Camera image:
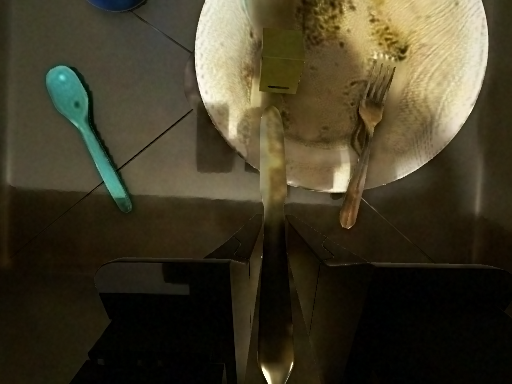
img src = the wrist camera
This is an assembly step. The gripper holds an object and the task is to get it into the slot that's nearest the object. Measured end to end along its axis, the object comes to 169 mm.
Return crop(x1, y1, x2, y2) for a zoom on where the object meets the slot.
crop(220, 70, 350, 200)
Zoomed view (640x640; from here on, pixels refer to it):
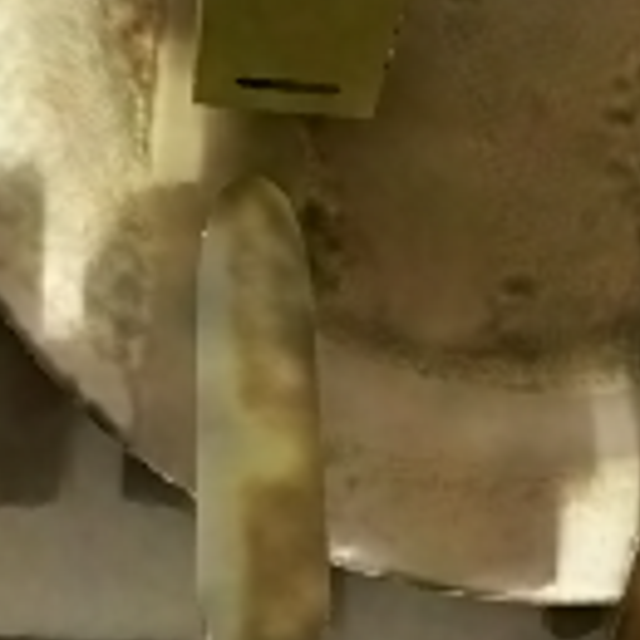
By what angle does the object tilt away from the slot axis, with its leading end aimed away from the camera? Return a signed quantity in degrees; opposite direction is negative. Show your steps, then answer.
If it were straight, the object would be seen about 40° from end-on
It's seen about 41° from end-on
Its back end leans 41 - 40 = 1° away from the camera, so its leading end points towards the camera
So: -1
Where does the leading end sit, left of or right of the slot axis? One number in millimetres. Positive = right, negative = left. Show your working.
Leading end at [252, 176], slot at [288, 86]
Gap along the axis ≈ 23.8 mm
Pushed straight in, it lands at [251, 79]
Its miss has a component of 36.4 px left
Scale that way ≈ 5.69 px/mm
Offset = 36.4 / 5.69 = 6.4 mm
So: -6.4
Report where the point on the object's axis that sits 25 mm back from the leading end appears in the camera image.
[253, 293]
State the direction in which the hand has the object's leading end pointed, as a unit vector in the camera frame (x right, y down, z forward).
[0.03, -0.91, 0.41]
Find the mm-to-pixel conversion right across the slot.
5.7
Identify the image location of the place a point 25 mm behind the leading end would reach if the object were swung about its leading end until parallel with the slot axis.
[252, 292]
